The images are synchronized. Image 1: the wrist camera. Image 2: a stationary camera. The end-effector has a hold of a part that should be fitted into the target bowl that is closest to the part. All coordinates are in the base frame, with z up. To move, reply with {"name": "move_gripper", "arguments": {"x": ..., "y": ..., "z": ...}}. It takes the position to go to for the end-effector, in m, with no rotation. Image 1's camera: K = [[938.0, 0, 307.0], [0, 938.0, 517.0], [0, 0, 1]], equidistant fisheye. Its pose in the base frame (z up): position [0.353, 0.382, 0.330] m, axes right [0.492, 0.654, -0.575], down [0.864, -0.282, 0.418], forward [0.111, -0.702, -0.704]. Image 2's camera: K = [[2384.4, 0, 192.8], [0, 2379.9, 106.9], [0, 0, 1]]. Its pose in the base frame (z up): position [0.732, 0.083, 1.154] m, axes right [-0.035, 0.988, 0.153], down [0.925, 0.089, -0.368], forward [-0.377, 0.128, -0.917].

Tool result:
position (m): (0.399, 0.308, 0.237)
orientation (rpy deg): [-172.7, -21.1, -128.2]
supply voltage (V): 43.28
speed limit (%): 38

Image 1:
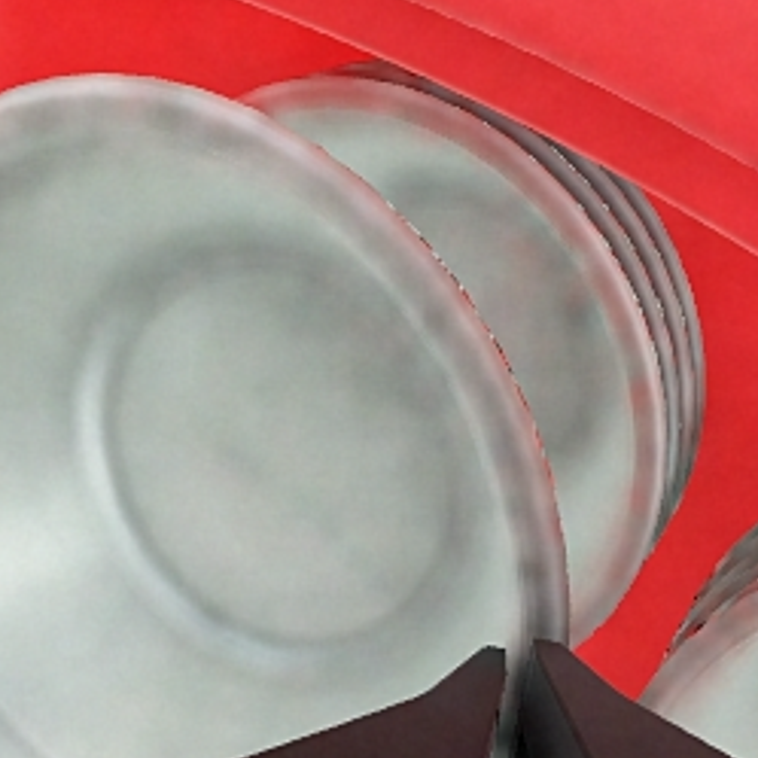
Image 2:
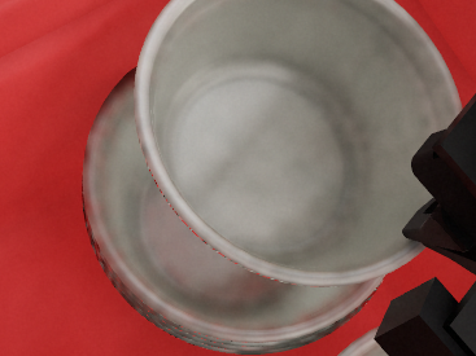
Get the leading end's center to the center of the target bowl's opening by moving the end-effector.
{"name": "move_gripper", "arguments": {"x": 0.399, "y": 0.307, "z": 0.209}}
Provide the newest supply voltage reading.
43.28 V
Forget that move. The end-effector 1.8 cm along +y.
{"name": "move_gripper", "arguments": {"x": 0.399, "y": 0.326, "z": 0.237}}
